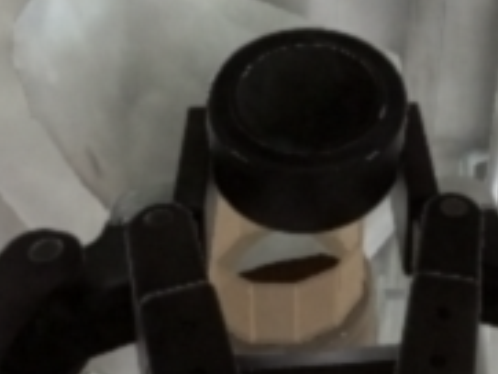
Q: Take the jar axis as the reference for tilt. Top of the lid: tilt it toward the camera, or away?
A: Away
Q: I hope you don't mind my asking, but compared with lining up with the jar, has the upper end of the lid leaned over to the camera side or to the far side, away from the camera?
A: Camera side
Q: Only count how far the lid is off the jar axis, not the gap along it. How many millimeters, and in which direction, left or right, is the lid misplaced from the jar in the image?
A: 5.2 mm, right
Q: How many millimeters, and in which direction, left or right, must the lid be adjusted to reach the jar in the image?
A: 5.2 mm, left
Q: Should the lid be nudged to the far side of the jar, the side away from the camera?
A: No
